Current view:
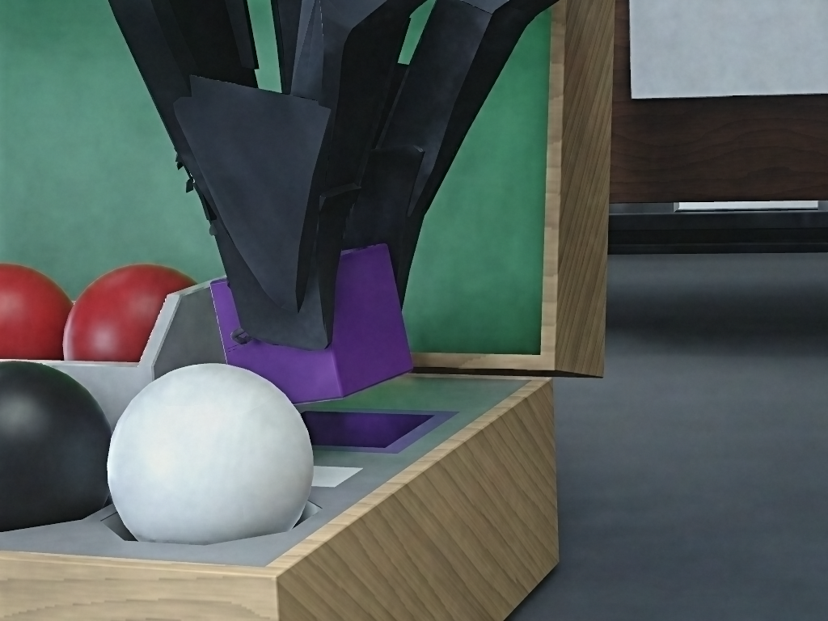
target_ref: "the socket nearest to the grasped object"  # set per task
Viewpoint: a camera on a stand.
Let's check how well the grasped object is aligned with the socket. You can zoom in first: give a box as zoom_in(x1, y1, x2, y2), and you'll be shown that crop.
zoom_in(70, 170, 520, 620)
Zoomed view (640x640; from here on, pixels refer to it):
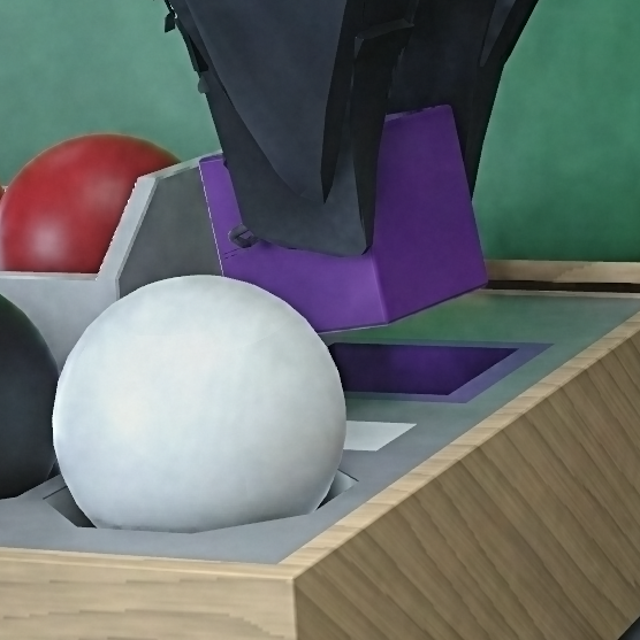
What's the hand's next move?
Tilt the grasped object's rear end 9.0 degrees to the right and 4.7 degrees nearer to the camera, pivoting on its leading end. Roll it 10.6 degrees anticlockwise, as seen from its rear end. Shift the grasped object 3 mm to the right and 12 mm further from the camera. Then slide it straight in.
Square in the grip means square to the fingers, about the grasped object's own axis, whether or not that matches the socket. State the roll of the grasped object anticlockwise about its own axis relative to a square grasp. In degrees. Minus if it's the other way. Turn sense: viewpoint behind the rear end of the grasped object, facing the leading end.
-6.9
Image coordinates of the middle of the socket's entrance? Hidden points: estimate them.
(389, 367)
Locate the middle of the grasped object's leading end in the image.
(364, 314)
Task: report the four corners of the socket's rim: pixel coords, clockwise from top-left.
(250, 387), (338, 342), (521, 348), (445, 396)
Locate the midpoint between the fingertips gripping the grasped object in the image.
(318, 221)
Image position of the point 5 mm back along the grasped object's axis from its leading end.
(355, 273)
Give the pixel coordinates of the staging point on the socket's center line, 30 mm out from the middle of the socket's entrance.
(376, 124)
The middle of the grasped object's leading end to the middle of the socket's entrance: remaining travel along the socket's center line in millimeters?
9 mm
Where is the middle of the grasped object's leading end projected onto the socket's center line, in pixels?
(385, 293)
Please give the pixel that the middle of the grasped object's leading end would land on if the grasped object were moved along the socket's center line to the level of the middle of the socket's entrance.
(369, 391)
